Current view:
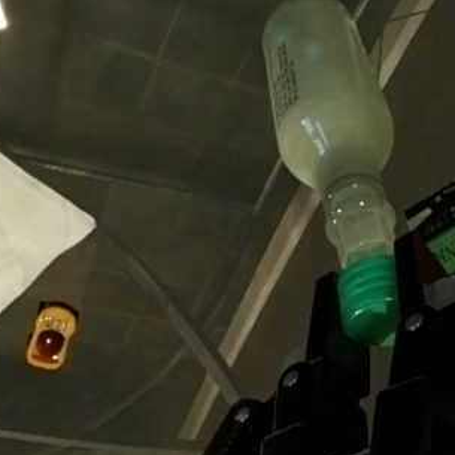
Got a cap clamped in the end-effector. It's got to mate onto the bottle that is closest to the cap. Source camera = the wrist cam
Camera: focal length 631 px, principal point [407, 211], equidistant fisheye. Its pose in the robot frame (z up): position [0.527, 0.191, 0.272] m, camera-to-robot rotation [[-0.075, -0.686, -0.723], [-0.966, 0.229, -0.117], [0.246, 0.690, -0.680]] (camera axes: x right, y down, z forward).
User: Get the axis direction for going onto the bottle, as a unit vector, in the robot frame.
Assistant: [0.00, 0.00, -1.00]
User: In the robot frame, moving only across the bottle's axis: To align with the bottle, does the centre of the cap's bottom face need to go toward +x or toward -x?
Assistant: -x
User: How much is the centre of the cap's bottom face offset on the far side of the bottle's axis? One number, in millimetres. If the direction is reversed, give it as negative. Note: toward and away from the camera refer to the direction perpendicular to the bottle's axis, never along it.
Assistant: -7.2
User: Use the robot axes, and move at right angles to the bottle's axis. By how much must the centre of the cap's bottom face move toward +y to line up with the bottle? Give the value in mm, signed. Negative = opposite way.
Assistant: 0.3
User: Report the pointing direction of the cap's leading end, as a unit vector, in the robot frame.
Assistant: [0.01, -0.10, -1.00]
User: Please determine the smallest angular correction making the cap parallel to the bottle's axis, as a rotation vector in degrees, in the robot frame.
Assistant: [6, 0, 0]
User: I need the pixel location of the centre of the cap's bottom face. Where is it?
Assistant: [378, 279]
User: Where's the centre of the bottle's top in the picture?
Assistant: [370, 259]
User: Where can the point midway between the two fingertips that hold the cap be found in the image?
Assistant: [381, 274]
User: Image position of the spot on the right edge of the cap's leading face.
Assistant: [419, 271]
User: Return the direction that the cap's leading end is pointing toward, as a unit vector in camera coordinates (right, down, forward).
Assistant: [-0.15, -0.71, 0.68]
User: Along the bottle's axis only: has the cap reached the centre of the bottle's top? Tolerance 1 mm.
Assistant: no
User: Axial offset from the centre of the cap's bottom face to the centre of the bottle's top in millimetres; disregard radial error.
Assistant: 14.8 mm
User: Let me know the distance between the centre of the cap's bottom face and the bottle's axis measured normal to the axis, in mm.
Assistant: 7.2
